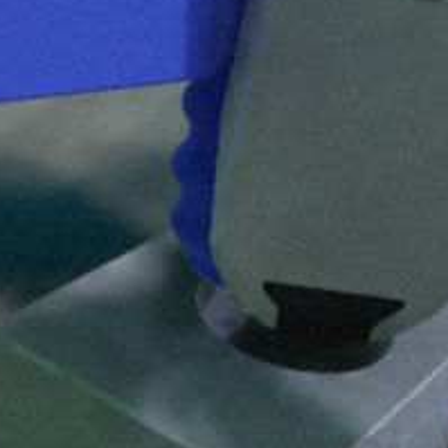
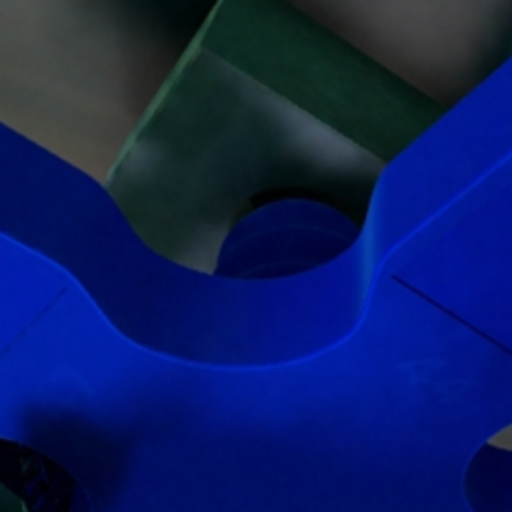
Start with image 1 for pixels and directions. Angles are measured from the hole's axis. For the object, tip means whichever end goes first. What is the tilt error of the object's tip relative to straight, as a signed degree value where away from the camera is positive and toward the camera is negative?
-7°

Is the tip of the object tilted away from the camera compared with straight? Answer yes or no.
no

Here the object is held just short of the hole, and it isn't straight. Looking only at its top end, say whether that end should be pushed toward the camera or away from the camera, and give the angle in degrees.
Toward the camera, 7°

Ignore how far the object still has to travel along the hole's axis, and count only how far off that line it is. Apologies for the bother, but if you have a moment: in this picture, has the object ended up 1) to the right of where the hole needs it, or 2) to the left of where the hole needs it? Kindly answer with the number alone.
2
